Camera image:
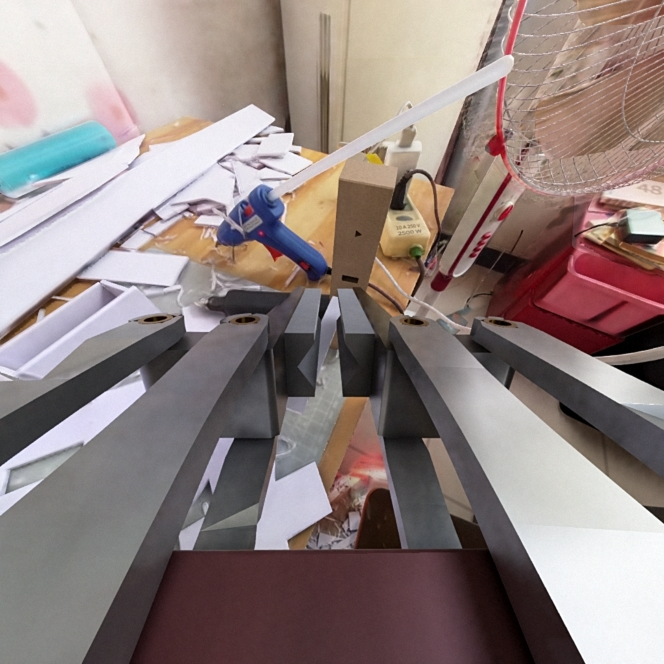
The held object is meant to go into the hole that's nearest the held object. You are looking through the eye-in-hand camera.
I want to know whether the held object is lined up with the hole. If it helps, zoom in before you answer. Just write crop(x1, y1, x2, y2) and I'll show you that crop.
crop(280, 250, 410, 380)
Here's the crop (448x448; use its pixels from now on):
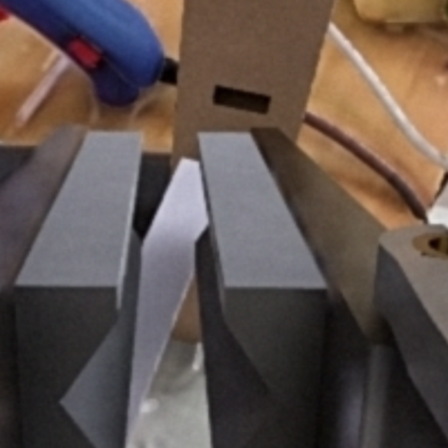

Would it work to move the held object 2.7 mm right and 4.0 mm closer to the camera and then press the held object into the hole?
No. That move goes the wrong way. Tilt the held object's back end 6° right and 4° farther from the camera, pivoting on its leading end. Shift the held object 2.7 mm right and 4.0 mm farther from the camera. Then push it straight in.
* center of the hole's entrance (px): [240, 99]
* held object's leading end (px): [206, 169]
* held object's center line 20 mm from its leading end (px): [167, 261]
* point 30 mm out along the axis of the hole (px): [206, 232]
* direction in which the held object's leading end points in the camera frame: [0.31, -0.77, 0.57]
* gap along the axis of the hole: 20.6 mm
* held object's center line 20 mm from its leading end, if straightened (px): [179, 270]
